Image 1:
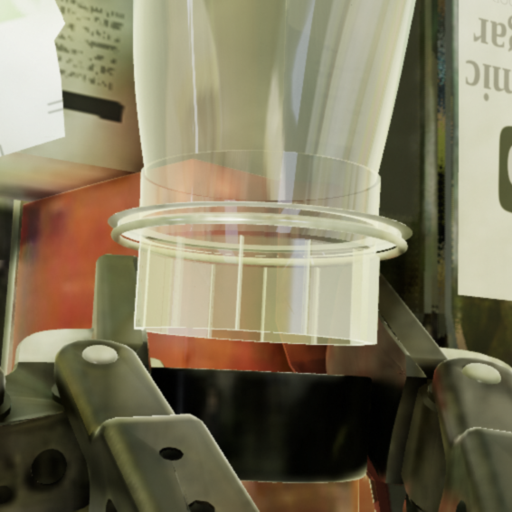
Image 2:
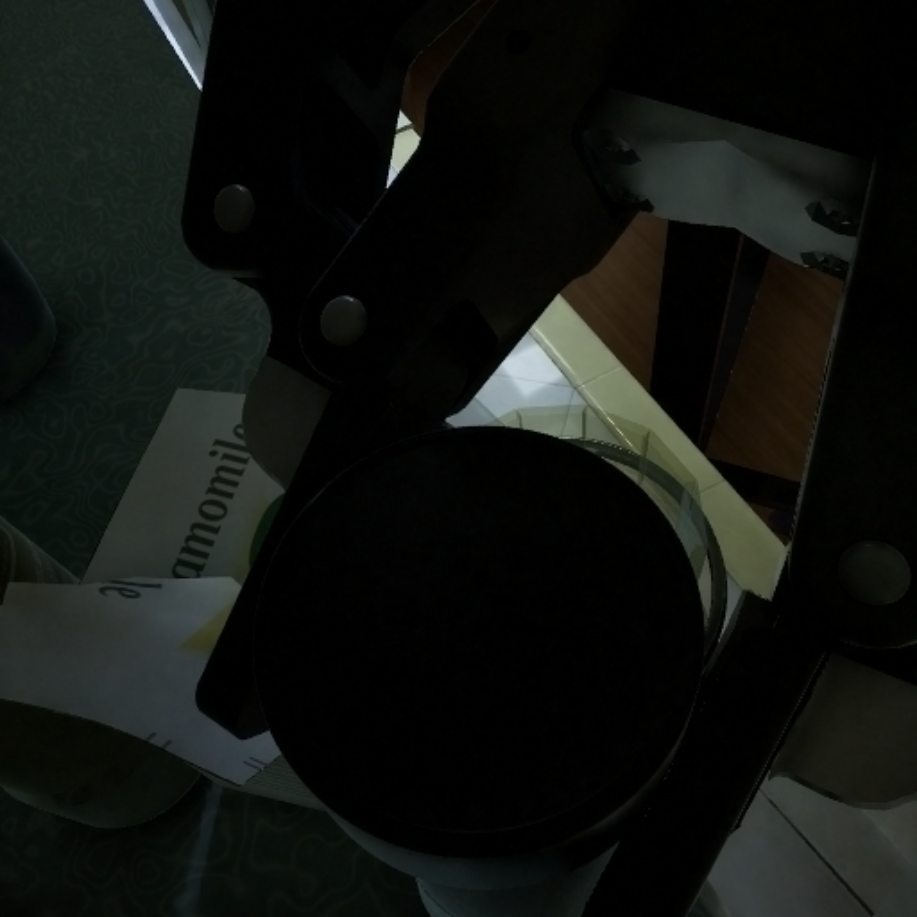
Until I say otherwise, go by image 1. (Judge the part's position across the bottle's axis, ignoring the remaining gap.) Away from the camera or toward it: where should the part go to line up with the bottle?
Toward it
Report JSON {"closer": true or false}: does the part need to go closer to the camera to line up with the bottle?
{"closer": true}
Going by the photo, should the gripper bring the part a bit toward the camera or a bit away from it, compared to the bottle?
A bit toward the camera, 21.3 mm.
